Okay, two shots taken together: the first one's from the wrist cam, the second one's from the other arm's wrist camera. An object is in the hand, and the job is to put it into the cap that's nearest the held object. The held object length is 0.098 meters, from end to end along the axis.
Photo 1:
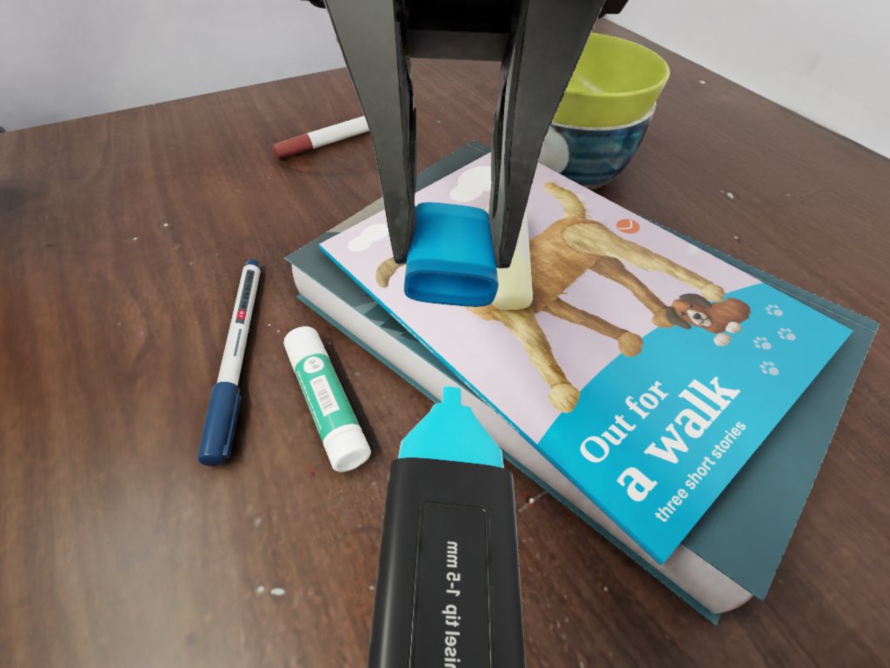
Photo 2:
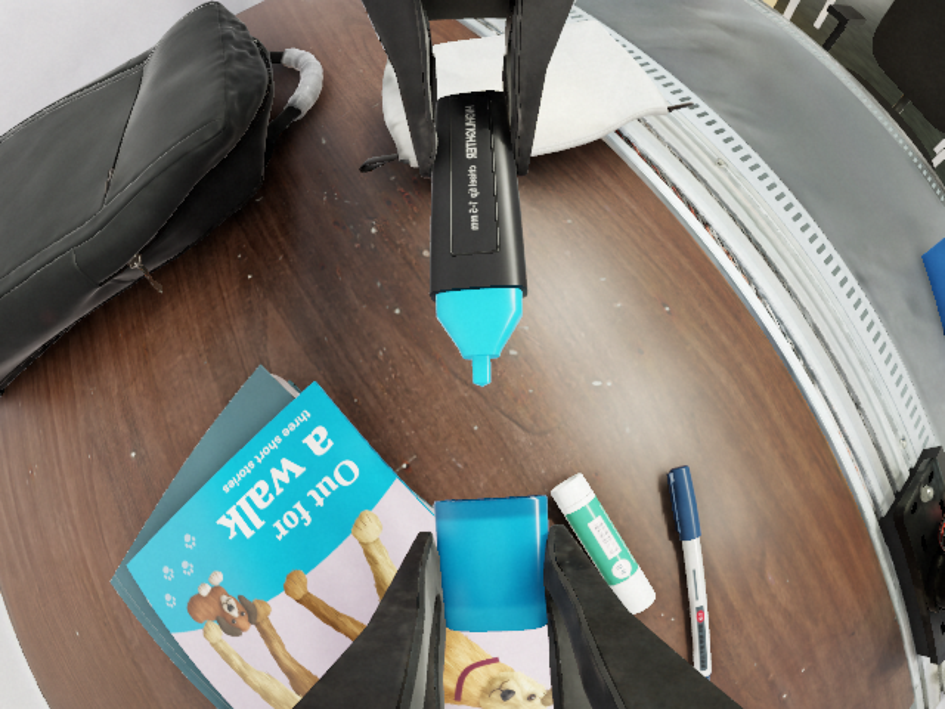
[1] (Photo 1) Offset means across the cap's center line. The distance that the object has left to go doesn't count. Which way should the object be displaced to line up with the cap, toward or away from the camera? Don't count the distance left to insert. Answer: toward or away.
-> toward
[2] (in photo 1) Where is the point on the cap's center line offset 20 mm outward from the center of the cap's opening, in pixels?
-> (450, 344)
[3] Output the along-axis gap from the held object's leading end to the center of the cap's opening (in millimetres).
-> 29.4 mm
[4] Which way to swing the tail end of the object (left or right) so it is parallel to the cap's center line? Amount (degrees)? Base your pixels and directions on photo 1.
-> right, 1°
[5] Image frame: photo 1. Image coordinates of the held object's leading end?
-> (451, 387)
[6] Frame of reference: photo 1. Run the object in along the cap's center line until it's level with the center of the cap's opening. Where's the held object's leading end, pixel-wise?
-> (451, 302)
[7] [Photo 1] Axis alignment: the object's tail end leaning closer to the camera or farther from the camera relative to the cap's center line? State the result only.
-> closer
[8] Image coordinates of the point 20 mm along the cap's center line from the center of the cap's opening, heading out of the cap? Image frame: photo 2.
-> (486, 418)
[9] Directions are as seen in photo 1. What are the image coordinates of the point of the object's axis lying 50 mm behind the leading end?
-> (447, 598)
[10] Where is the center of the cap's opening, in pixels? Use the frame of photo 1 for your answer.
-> (450, 289)
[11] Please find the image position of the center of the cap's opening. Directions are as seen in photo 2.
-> (490, 499)
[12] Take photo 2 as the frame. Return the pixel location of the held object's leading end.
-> (482, 386)
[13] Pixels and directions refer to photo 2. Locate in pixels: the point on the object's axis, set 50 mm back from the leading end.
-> (476, 217)
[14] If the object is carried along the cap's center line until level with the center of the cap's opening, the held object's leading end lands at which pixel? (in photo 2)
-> (488, 498)
